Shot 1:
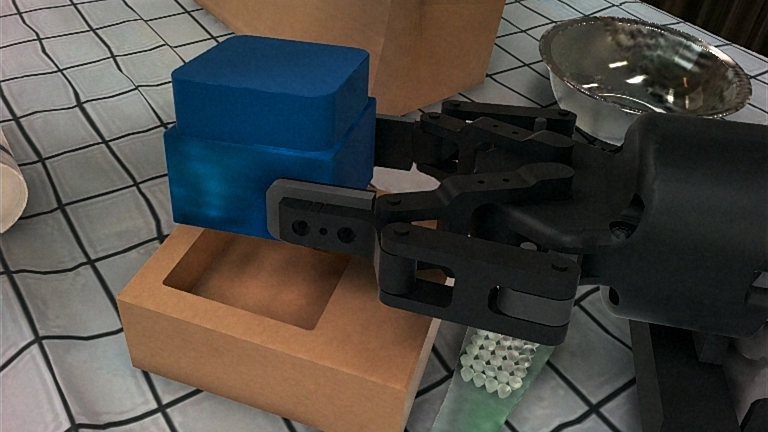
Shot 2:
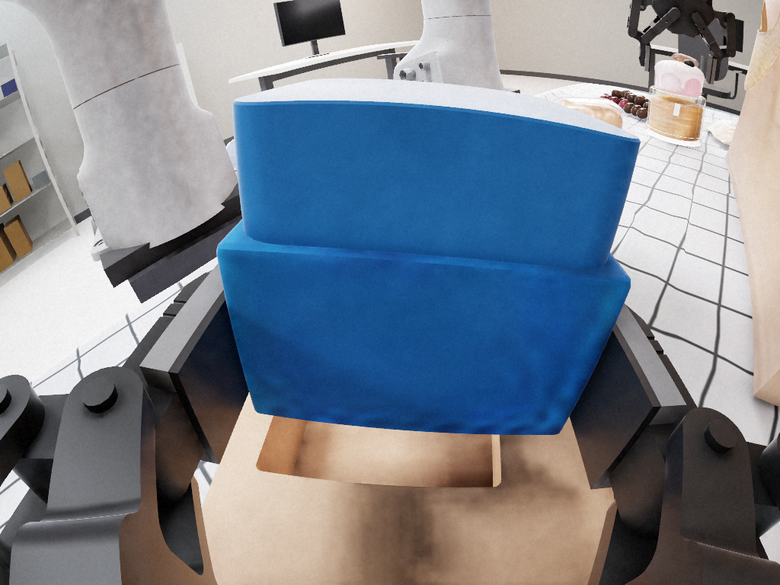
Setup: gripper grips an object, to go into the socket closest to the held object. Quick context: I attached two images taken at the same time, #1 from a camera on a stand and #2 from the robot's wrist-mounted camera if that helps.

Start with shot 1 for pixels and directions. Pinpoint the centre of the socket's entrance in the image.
[270, 253]

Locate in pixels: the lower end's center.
[280, 197]

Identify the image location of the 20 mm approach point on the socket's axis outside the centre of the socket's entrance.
[269, 217]

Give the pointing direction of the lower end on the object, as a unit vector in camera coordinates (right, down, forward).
[-0.05, 0.87, 0.50]

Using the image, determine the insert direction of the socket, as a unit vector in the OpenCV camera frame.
[-0.09, 0.75, 0.65]

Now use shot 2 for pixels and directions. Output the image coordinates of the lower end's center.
[413, 329]

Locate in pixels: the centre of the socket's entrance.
[386, 384]

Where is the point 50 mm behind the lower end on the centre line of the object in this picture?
[433, 125]

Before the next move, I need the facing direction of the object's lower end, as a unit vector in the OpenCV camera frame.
[-0.05, 0.83, 0.56]

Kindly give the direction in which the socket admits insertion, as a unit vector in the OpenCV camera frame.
[0.13, 0.78, 0.61]

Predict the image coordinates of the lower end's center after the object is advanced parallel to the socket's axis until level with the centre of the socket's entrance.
[420, 385]

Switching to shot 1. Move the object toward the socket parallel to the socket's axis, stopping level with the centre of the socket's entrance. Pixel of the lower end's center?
[281, 238]

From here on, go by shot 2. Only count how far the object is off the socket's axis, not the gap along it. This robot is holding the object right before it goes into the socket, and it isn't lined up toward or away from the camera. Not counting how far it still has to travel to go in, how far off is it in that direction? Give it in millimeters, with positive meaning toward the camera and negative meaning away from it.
+2.6 mm

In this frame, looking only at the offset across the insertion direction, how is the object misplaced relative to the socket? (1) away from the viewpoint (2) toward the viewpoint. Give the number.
2

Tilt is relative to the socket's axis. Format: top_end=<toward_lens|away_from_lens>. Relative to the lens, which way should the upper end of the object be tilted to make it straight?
top_end=toward_lens

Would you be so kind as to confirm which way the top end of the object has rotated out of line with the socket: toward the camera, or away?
Away

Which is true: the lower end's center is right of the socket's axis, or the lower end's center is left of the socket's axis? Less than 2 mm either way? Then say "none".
right

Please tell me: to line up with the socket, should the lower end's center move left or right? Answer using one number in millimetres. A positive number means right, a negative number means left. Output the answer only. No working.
-9.9

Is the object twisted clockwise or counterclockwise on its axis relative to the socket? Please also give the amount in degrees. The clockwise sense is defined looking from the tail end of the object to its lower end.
counterclockwise, 3°

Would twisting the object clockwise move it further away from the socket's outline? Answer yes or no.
No

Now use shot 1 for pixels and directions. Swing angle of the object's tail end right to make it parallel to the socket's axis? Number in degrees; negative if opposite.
1

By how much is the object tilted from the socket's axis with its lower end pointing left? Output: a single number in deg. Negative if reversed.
-1
